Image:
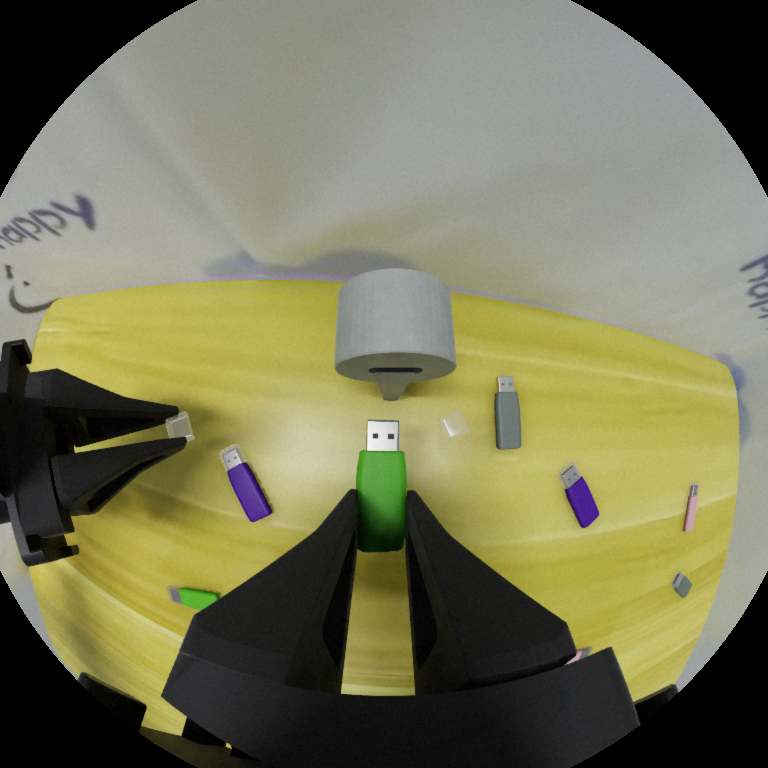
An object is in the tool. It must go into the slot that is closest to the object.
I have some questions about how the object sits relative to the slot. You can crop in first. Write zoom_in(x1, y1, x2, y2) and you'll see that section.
zoom_in(240, 290, 540, 590)
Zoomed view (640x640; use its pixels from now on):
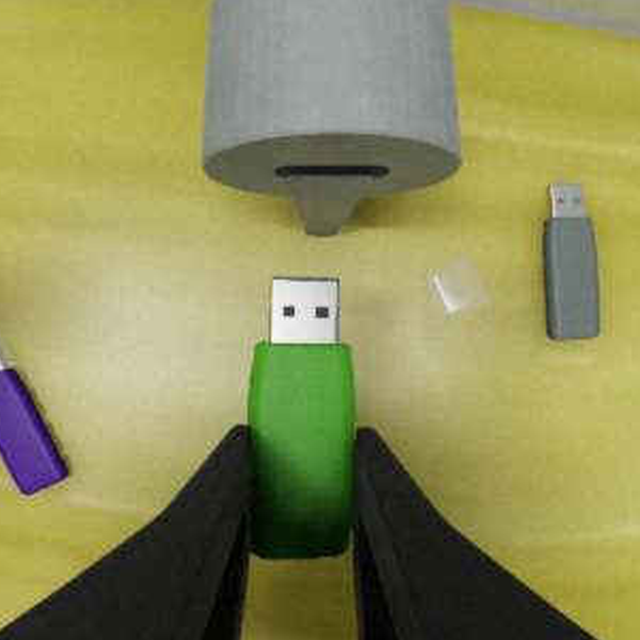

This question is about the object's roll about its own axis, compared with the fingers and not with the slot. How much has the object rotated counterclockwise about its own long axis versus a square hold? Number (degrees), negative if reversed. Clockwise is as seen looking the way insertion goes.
-8

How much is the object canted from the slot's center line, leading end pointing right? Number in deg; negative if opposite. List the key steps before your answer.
Leading end at (304,278)
50 mm back along its center line: (298,551)
If it were straight, that would be at (305,550)
The difference has a component of 7.1 px left
At about 5.59 px/mm, that's 7.1 / 5.59 = 1.3 mm
Its tail end leans asin(1.3 / 50) = 1° that way, so its leading end points right
=> 1

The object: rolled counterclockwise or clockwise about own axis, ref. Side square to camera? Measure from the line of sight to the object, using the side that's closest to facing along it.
Clockwise

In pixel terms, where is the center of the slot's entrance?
(331,172)

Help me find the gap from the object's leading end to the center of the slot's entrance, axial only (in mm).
19.3 mm

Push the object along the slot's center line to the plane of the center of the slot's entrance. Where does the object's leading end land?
(304,172)
